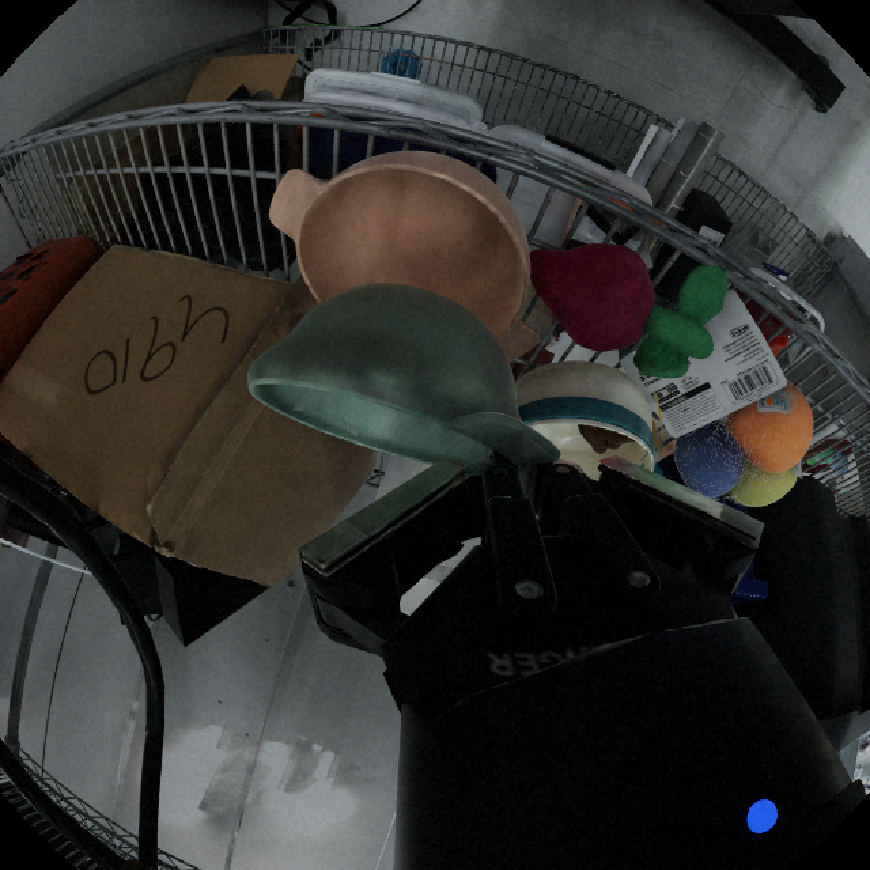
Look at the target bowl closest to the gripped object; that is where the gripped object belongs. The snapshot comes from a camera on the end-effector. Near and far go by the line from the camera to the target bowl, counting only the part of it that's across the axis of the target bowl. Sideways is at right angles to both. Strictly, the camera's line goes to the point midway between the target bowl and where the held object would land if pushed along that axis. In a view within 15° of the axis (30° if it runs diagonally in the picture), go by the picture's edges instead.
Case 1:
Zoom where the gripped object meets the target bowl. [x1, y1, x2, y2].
[200, 20, 710, 530]
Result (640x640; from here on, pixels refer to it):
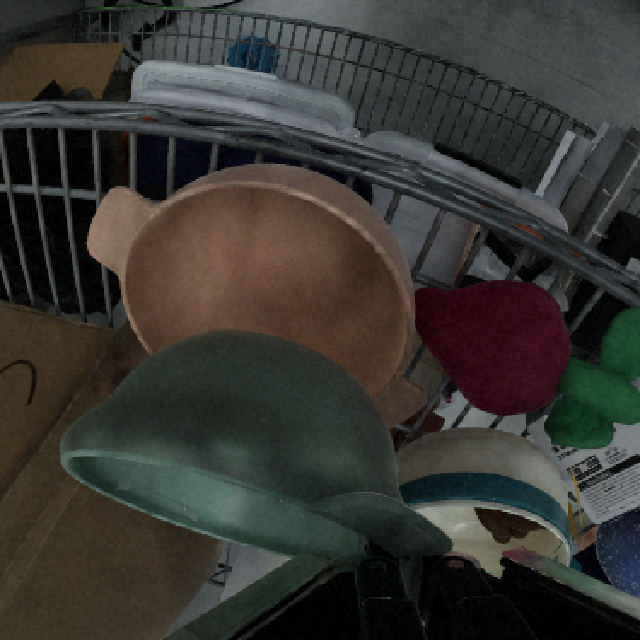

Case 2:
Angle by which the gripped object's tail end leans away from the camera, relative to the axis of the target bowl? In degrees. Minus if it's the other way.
17

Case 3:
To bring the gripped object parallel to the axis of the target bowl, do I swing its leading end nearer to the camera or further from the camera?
Further

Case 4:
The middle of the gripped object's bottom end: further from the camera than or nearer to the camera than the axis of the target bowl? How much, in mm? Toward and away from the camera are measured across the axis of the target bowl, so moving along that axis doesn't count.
4 mm further

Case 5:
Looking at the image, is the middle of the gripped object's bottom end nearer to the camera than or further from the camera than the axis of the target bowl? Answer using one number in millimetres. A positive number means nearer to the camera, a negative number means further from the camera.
-4

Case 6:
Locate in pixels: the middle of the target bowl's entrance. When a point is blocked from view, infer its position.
(257, 322)

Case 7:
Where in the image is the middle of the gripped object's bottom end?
(271, 389)

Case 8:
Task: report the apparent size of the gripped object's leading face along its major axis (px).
214

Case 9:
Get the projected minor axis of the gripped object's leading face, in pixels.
91

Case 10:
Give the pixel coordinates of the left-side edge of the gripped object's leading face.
(169, 355)

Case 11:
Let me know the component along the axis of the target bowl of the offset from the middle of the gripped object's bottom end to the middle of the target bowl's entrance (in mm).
26

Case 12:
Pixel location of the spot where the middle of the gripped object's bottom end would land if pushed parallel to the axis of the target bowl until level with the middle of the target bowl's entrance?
(290, 345)
